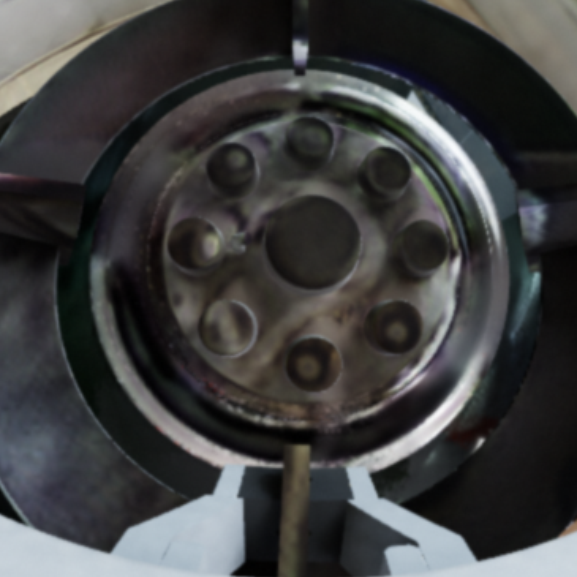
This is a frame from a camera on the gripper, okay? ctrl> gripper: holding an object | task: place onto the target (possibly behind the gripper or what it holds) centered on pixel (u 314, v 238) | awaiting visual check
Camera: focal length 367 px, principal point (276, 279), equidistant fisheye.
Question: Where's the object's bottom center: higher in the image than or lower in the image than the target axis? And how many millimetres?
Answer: Lower, 12.6 mm
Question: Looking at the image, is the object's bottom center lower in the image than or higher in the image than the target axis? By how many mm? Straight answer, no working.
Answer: Lower, 12.6 mm
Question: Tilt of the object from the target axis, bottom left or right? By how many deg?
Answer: Right, 3°
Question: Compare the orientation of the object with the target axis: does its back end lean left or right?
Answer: Left
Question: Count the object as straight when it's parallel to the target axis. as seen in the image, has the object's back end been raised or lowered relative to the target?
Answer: it's been raised.
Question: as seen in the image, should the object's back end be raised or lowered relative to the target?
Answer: it should be lowered.
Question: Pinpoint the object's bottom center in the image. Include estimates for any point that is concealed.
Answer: (299, 260)
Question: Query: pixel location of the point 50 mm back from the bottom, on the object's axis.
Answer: (301, 194)
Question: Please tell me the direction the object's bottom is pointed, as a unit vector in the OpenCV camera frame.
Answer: [0.05, 0.28, 0.96]
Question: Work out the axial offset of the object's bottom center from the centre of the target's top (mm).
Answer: 14.3 mm
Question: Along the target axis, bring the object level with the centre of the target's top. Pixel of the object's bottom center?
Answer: (297, 267)
